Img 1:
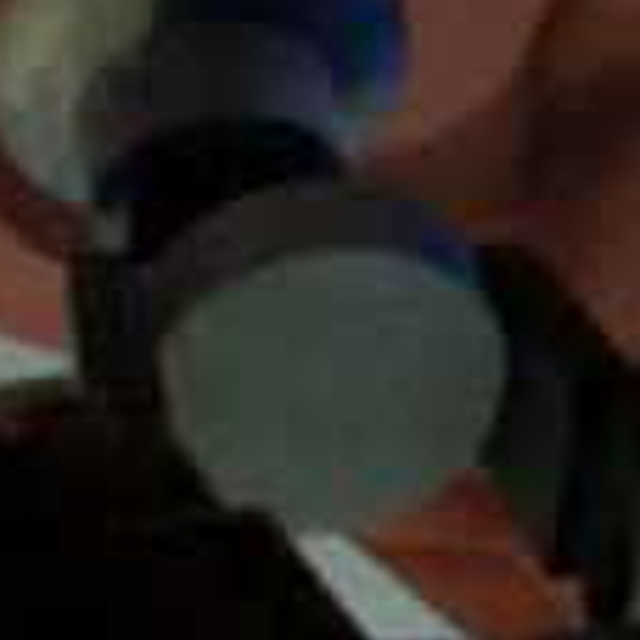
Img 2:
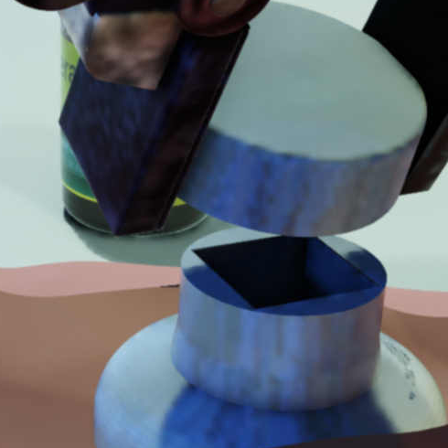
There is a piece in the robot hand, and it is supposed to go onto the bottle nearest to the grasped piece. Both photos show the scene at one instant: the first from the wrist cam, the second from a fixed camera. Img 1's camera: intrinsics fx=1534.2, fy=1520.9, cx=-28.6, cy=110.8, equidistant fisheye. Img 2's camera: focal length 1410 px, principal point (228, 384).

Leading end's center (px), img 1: (304, 334)
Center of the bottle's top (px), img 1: (220, 208)
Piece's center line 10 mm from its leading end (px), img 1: (320, 392)
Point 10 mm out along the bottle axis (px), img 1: (232, 273)
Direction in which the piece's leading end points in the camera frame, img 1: [0.01, -0.48, 0.88]
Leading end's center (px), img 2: (266, 147)
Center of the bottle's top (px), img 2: (283, 267)
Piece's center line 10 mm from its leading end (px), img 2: (283, 86)
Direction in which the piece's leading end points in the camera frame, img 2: [-0.22, 0.71, 0.67]
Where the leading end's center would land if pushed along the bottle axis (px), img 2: (255, 280)
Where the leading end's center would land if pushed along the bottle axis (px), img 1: (274, 194)
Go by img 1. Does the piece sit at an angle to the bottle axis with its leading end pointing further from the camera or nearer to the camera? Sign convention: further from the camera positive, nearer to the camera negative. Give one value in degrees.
15
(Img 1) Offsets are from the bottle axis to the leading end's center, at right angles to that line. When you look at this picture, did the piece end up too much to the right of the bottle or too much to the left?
right
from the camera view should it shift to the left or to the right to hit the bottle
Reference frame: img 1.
to the left
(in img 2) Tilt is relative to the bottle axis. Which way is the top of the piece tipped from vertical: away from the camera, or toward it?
toward
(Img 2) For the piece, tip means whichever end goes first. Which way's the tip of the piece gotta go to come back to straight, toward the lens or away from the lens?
Toward
